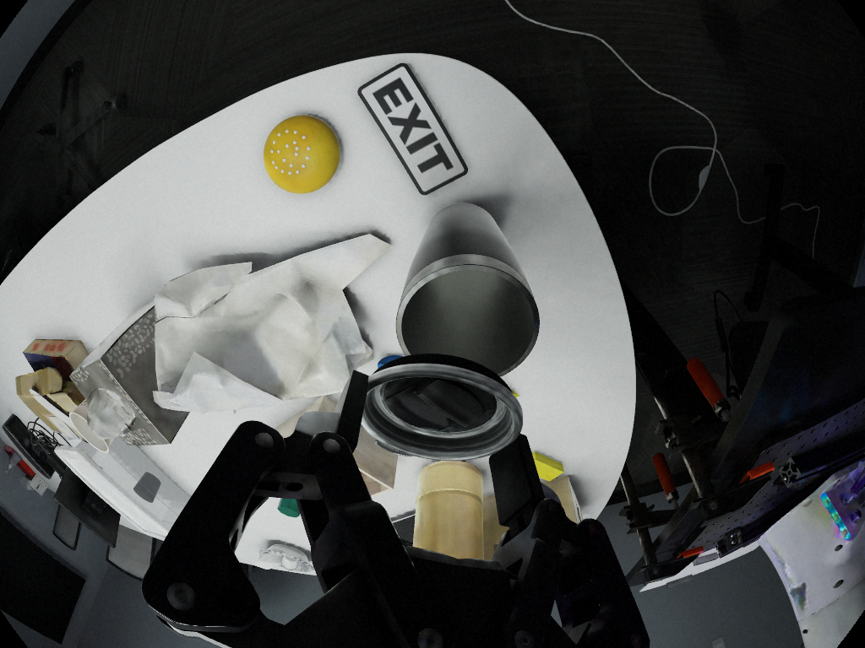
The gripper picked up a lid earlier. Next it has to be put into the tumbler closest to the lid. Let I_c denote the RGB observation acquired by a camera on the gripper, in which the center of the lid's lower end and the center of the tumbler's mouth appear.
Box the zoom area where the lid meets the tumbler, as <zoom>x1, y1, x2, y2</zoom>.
<zoom>290, 210, 600, 520</zoom>
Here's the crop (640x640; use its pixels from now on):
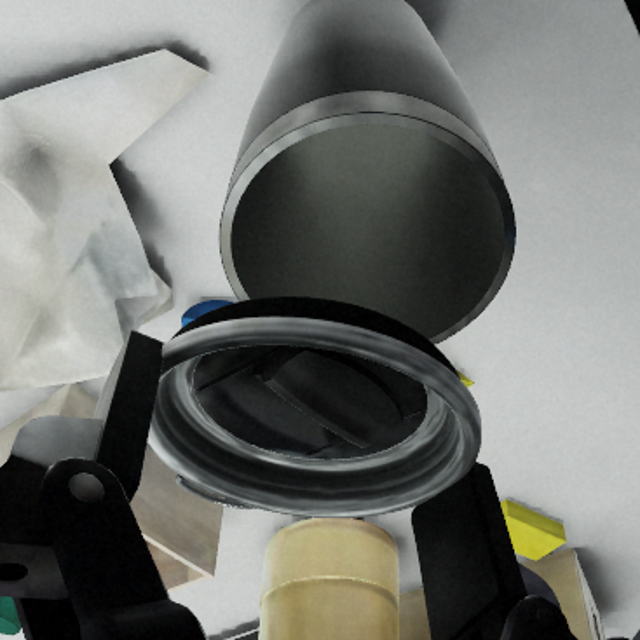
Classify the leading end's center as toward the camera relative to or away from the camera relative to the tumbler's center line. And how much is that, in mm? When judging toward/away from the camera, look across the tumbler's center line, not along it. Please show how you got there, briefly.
Leading end at (309, 395), tumbler at (368, 249)
Gap along the axis ≈ 35.3 mm
Pushed straight in, it lands at (315, 292)
Its miss has a component of 42.7 px away from the camera
Scale that way ≈ 3.35 px/mm
Offset = 42.7 / 3.35 = 12.7 mm
=> away, 12.7 mm
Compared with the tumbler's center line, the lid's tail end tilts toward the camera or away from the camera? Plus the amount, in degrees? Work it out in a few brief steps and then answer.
Leading end at (309, 395)
10 mm back along its center line: (304, 435)
If it were straight, that would be at (308, 431)
The difference has a component of 5.6 px away from the camera
At about 3.25 px/mm, that's 5.6 / 3.25 = 1.7 mm
Its tail end leans asin(1.7 / 10) = 10° that way, so its leading end points toward the camera
=> away, 10°
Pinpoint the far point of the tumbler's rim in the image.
(365, 352)
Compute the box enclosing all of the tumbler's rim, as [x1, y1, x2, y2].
[231, 124, 504, 351]
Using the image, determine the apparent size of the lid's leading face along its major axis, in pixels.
305 px
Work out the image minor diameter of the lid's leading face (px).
173 px
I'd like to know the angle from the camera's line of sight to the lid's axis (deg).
56°
